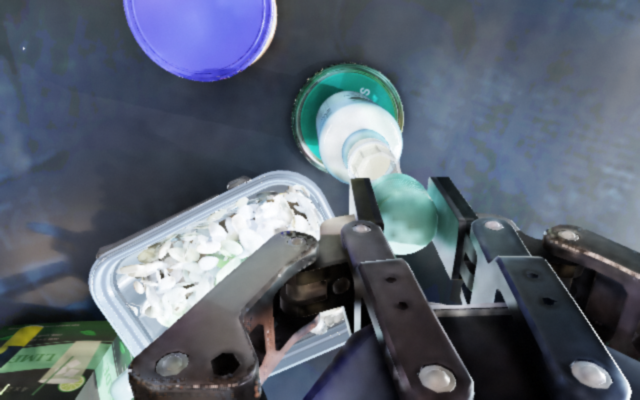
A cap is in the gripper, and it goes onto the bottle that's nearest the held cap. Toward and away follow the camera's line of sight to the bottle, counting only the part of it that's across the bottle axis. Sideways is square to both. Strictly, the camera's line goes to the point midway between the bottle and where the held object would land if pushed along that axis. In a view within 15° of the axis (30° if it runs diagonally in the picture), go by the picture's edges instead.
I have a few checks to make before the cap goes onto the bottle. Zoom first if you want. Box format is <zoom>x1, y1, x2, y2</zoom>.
<zoom>320, 110, 460, 250</zoom>
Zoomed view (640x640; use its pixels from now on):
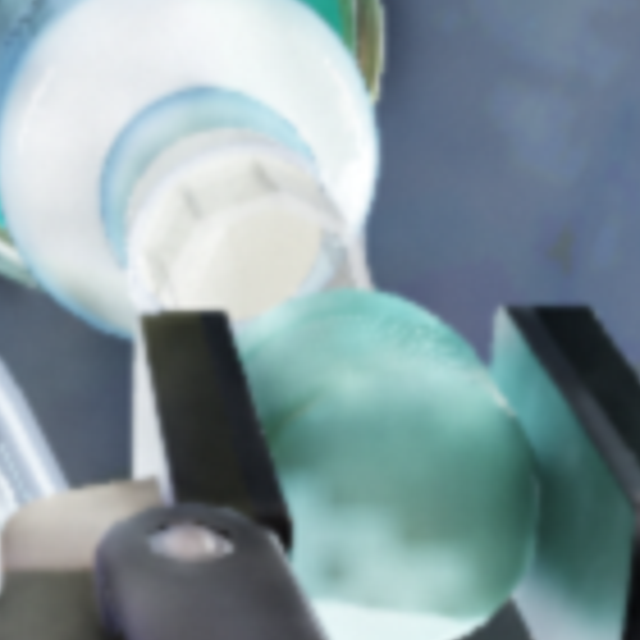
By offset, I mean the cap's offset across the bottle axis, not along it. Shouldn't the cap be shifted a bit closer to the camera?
Yes
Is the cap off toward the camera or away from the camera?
away from the camera
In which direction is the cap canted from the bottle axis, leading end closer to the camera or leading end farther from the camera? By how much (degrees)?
closer, 2°
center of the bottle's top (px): (268, 299)
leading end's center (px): (338, 425)
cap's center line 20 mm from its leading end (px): (384, 517)
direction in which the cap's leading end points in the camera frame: [-0.02, -0.35, 0.94]
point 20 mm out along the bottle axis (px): (304, 360)
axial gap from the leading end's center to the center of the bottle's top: 0.0200 m
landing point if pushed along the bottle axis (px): (299, 359)
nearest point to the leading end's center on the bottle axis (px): (304, 360)
